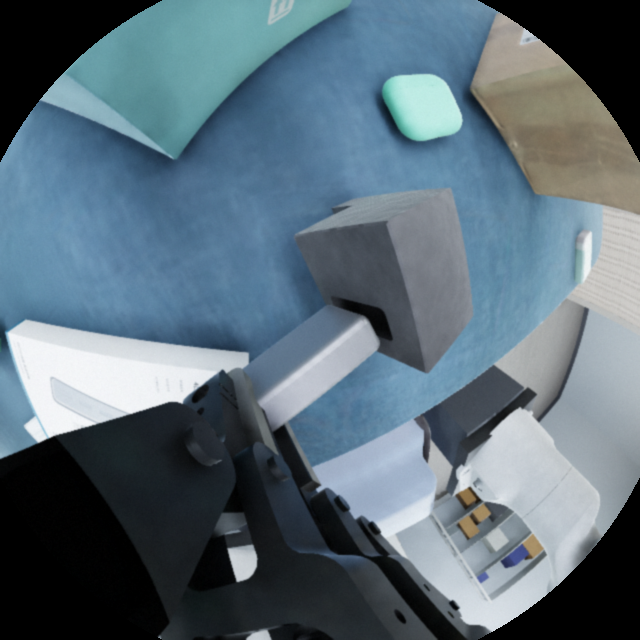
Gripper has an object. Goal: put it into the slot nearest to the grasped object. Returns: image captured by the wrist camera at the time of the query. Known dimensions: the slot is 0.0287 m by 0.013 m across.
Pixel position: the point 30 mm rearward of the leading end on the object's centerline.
(283, 376)

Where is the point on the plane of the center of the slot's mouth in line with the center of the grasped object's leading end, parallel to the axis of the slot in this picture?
(359, 316)

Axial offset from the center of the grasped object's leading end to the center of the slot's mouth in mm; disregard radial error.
3 mm

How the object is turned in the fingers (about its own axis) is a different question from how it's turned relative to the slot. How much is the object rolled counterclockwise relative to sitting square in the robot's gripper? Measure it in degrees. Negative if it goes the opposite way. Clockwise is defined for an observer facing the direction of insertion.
7

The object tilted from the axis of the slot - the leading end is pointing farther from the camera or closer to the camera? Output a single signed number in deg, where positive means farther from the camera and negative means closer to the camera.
-8

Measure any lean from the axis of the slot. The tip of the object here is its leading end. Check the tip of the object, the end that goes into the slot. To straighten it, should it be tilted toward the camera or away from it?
Away from it

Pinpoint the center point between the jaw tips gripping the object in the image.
(240, 417)

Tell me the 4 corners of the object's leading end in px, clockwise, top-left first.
(328, 302), (368, 314), (384, 345), (343, 326)

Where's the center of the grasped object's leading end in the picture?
(353, 321)

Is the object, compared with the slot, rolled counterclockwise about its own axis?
yes

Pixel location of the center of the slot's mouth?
(359, 316)
